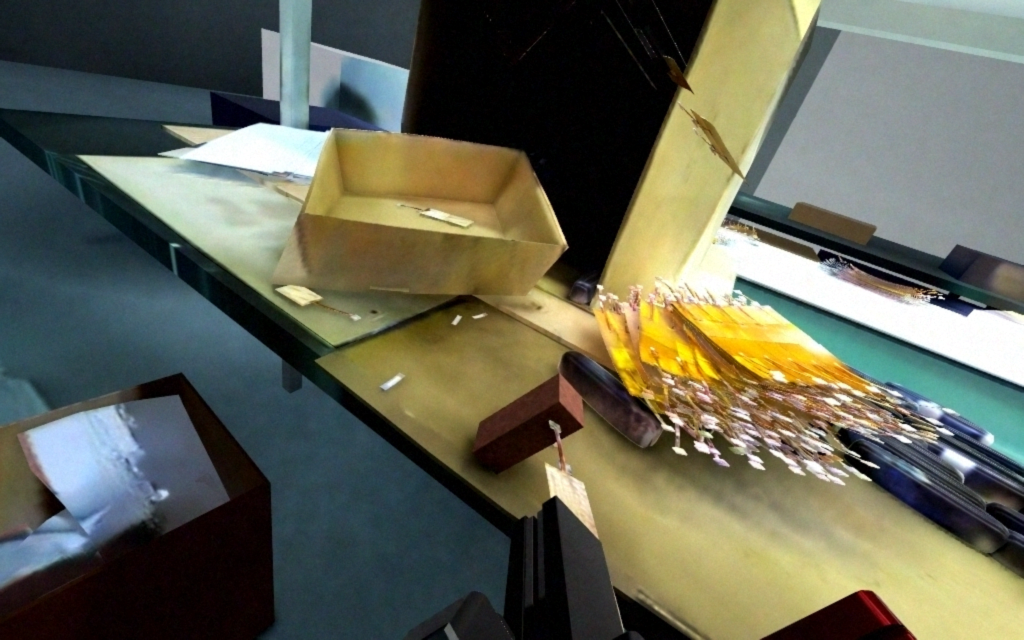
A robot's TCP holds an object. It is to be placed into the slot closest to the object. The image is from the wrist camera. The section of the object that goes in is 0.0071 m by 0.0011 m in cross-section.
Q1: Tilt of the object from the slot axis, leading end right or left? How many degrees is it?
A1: 8° left
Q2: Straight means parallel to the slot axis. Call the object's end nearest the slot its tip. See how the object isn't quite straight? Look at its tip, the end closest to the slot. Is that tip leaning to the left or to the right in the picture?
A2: Left
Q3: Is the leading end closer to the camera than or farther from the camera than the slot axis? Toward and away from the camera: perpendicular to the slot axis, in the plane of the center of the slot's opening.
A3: closer
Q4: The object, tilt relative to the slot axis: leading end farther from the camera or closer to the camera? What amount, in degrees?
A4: 7° farther
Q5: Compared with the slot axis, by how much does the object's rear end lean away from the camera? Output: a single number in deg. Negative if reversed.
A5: -7
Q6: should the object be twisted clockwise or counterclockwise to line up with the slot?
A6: clockwise
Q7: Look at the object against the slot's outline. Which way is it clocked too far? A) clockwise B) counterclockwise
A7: B
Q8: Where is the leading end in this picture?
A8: (554, 423)
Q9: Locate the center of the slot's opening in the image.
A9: (553, 425)
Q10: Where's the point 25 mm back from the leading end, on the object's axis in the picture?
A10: (560, 451)
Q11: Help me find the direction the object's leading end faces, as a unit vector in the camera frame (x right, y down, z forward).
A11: [-0.03, -0.35, 0.94]
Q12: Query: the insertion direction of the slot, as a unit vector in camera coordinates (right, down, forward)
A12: [0.10, -0.46, 0.88]
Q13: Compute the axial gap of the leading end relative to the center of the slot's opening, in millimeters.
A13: 1.1
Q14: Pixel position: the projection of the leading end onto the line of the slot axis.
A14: (553, 427)
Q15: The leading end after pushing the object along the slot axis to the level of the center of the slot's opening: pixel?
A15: (554, 421)
